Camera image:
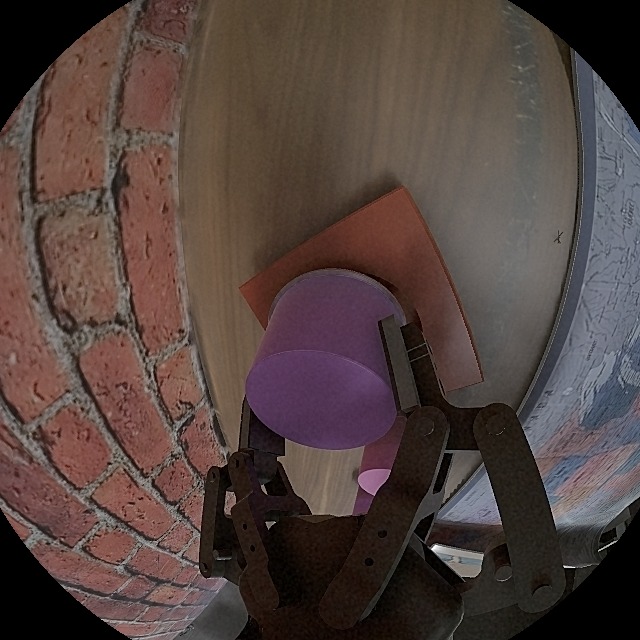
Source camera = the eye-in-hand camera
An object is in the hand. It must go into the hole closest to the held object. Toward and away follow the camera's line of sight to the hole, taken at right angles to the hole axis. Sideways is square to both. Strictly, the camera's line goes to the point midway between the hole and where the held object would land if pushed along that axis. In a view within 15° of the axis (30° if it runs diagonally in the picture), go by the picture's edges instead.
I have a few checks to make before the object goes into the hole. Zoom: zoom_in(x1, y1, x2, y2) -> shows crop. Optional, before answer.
zoom_in(180, 160, 480, 460)
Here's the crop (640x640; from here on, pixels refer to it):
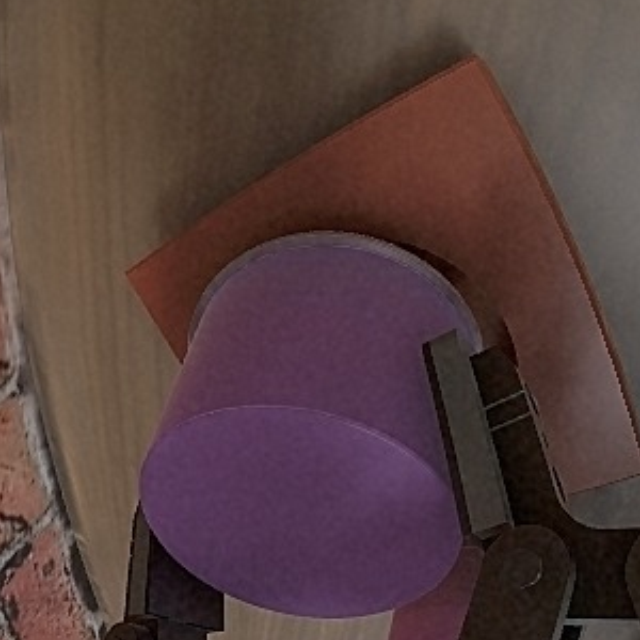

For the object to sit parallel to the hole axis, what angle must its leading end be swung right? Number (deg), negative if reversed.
12

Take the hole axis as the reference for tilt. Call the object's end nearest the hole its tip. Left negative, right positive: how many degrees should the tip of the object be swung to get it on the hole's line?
12°

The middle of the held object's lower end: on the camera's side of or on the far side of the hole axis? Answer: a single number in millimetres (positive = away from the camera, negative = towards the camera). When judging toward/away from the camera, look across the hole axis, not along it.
-3.3
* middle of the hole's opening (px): (375, 376)
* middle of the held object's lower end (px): (333, 372)
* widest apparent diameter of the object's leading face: 295 px
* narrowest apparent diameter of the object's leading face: 245 px
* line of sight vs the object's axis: 35 degrees
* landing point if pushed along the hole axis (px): (349, 349)
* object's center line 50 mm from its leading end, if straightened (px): (242, 500)
